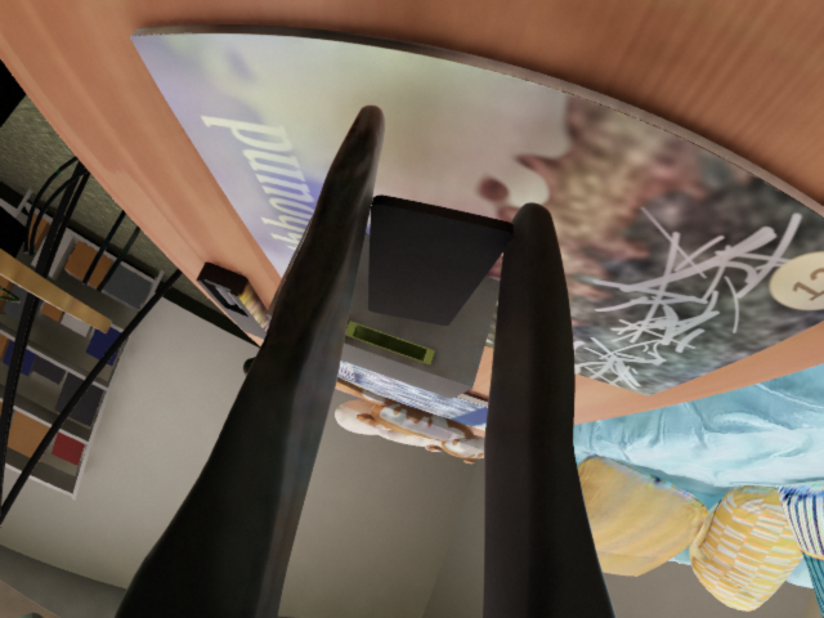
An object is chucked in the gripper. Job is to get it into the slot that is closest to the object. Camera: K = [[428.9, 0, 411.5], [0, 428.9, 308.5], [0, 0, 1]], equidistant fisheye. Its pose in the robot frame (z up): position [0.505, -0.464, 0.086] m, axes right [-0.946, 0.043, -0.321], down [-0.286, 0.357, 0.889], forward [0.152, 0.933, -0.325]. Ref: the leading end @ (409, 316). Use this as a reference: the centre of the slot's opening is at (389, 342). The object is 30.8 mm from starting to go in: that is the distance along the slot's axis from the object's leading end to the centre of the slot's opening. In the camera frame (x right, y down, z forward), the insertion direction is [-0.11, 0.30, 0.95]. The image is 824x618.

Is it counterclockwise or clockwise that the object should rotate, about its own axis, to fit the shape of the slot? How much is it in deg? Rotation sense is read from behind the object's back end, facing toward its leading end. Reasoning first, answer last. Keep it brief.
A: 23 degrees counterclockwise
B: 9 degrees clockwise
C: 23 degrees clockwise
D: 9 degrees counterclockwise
Across its leading end, its midline runs from (369, 308) to (448, 323)
Matched to the slot, that would run from (371, 302) to (446, 329)
So it's rolled about 9° counterclockwise
So: B
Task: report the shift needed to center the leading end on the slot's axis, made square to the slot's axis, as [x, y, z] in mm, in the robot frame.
[3.3, -0.6, 2.8]
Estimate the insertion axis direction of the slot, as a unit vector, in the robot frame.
[0.17, 0.99, 0.00]
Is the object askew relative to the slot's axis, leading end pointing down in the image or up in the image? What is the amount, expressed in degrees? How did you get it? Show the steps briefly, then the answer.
Leading end at (409, 316)
50 mm back along its center line: (431, 252)
If it were straight, that would be at (435, 246)
The difference has a component of 5.4 px down in the image
At about 4.32 px/mm, that's 5.4 / 4.32 = 1.2 mm
Its back end leans asin(1.2 / 50) = 1° that way, so its leading end points up in the image
So: 1 degree up
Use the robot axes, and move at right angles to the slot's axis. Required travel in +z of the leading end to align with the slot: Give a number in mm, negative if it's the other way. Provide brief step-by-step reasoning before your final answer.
Move right ≈ -4.1 mm, along [-0.93, 0.16, -0.32]
Move down in the image ≈ 1.5 mm, along [-0.32, 0.05, 0.95]
z: -4.1 × -0.32 + 1.5 × 0.95 = 2.7 mm
So: 2.7
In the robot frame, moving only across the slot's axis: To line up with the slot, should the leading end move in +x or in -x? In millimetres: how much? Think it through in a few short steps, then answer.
Move right ≈ -4.1 mm, along [-0.93, 0.16, -0.32]
Move down in the image ≈ 1.5 mm, along [-0.32, 0.05, 0.95]
x: -4.1 × -0.93 + 1.5 × -0.32 = 3.3 mm
So: 3.3 mm +x
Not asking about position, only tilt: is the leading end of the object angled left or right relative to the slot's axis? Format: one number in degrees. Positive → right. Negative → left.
1
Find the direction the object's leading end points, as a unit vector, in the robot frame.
[0.16, 0.99, -0.03]
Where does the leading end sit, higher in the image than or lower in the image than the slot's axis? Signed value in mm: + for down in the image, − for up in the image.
-1.5
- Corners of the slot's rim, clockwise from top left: (356, 324), (427, 349), (423, 361), (352, 336)
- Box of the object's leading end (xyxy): [369, 305, 448, 326]
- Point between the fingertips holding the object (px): (454, 164)
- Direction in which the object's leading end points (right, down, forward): [-0.10, 0.28, 0.95]
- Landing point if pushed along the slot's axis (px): (400, 339)
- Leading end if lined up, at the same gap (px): (396, 320)
